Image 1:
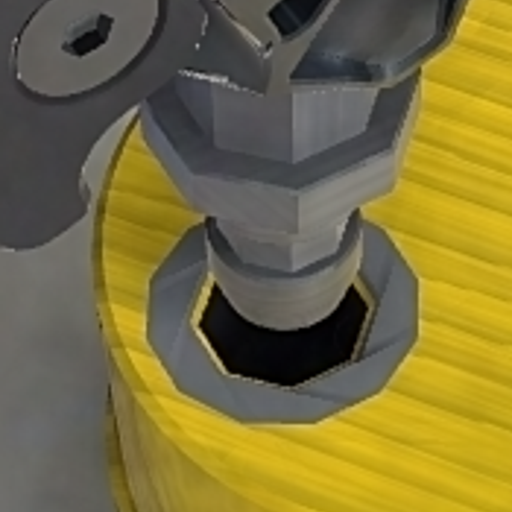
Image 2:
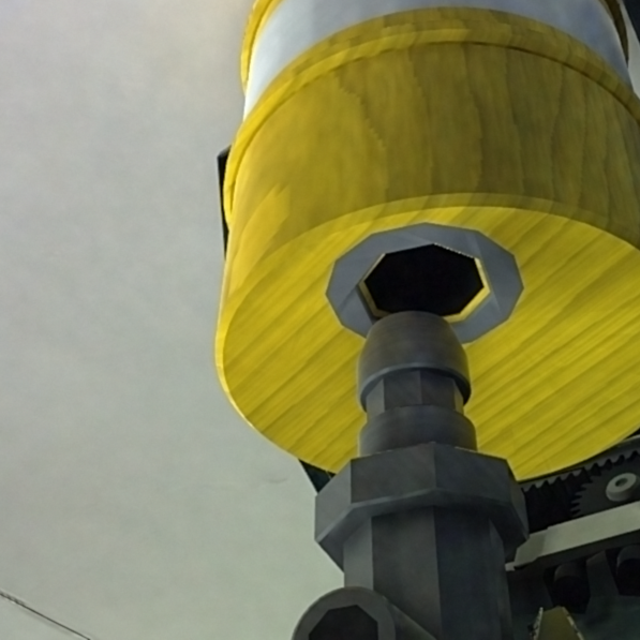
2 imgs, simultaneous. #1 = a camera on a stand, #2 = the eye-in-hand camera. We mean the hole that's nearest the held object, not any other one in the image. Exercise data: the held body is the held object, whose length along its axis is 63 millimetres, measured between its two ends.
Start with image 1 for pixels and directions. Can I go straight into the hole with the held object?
Not yet. Shift the held object 2 mm away from the camera. Then guide it straight in.
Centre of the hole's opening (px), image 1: (282, 310)
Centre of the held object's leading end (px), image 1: (285, 282)
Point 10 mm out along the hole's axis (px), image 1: (276, 236)
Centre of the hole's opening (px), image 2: (424, 290)
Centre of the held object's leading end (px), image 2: (410, 335)
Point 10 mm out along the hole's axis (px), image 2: (428, 361)
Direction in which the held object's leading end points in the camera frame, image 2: [-0.06, -0.75, 0.66]
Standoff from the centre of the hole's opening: 6 mm
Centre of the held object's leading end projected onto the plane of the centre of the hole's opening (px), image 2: (408, 291)
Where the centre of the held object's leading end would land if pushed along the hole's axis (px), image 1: (288, 327)
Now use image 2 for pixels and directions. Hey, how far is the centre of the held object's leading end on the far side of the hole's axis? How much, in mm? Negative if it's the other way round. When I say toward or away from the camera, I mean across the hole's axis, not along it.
0
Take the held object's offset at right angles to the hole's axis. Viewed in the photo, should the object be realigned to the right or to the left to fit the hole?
Right
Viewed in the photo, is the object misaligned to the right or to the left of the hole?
Left
